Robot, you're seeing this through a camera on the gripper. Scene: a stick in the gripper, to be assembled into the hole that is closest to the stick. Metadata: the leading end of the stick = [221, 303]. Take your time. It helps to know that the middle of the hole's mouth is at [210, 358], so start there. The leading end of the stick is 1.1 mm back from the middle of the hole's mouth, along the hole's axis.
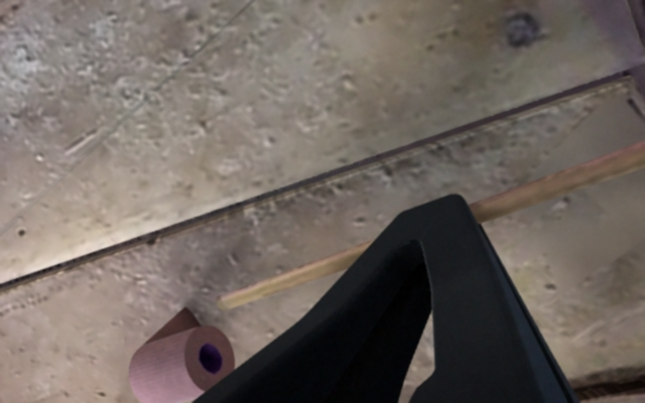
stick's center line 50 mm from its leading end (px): [386, 244]
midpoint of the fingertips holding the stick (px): [438, 217]
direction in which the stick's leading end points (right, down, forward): [-0.78, 0.33, 0.53]
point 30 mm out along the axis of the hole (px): [306, 331]
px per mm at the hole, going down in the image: 4.2
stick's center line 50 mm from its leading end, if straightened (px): [386, 245]
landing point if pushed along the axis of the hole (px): [218, 304]
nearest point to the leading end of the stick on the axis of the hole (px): [213, 357]

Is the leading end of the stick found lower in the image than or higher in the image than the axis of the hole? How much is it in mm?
higher, 12.1 mm

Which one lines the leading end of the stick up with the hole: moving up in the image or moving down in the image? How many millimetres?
down, 12.1 mm

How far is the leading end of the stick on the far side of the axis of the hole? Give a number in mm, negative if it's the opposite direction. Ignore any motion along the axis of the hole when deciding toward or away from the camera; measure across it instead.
7.8

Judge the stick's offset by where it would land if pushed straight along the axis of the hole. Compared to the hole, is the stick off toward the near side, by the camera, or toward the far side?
Toward the far side, 7.8 mm.
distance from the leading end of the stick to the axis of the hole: 14.4 mm
